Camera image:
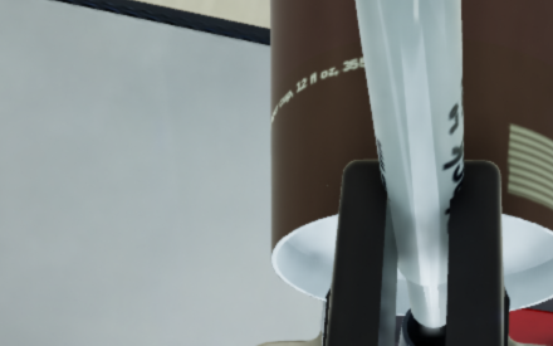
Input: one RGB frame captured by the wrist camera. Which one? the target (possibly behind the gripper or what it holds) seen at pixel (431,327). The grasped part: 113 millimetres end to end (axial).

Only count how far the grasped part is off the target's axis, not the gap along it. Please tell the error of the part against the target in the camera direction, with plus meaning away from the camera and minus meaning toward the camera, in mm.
-1.9 mm
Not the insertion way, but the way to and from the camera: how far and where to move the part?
1.9 mm farther from the camera
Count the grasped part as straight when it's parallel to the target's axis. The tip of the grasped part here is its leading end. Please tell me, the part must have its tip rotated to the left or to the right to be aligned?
To the left.
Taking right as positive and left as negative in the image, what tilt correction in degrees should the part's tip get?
-5°
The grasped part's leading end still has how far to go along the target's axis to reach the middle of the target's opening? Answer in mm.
19.8 mm
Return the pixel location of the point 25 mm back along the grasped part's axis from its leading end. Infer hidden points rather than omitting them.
[429, 255]
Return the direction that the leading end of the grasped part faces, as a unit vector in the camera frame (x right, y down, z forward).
[0.06, 0.52, 0.85]
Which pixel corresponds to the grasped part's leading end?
[433, 304]
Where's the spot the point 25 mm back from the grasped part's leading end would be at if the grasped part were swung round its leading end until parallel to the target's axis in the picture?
[444, 255]
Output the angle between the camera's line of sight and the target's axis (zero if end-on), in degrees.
18
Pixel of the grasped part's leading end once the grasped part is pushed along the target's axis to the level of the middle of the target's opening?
[427, 335]
